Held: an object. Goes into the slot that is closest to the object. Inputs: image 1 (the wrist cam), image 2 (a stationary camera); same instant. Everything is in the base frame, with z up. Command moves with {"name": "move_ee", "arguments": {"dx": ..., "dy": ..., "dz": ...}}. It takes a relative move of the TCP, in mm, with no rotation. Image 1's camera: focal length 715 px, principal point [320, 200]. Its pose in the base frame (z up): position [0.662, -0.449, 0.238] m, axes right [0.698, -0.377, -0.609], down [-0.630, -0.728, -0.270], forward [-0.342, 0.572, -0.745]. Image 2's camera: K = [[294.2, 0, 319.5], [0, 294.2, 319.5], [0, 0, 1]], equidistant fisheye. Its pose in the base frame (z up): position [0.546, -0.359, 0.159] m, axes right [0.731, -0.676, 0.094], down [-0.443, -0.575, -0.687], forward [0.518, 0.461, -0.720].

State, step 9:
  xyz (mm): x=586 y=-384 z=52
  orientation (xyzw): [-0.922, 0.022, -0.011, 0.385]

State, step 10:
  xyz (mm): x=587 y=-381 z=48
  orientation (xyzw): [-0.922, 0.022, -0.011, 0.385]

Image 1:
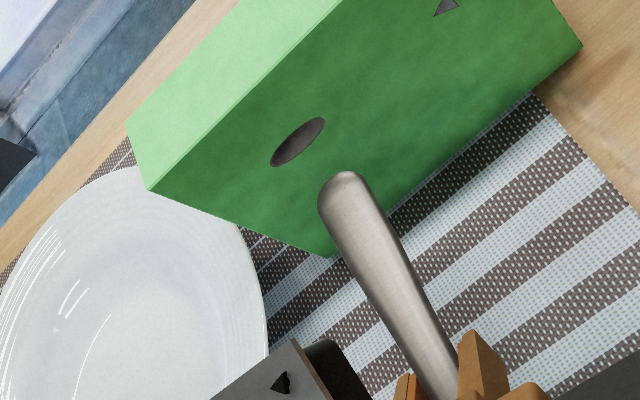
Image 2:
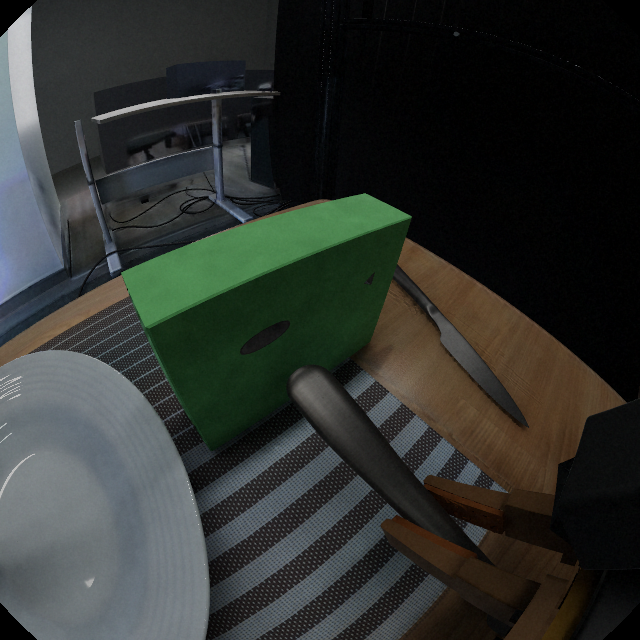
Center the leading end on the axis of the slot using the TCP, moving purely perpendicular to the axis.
{"name": "move_ee", "arguments": {"dx": -3, "dy": 0, "dz": 5}}
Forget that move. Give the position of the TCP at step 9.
x=586 y=-384 z=52
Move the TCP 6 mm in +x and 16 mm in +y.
{"name": "move_ee", "arguments": {"dx": 6, "dy": 16, "dz": 0}}
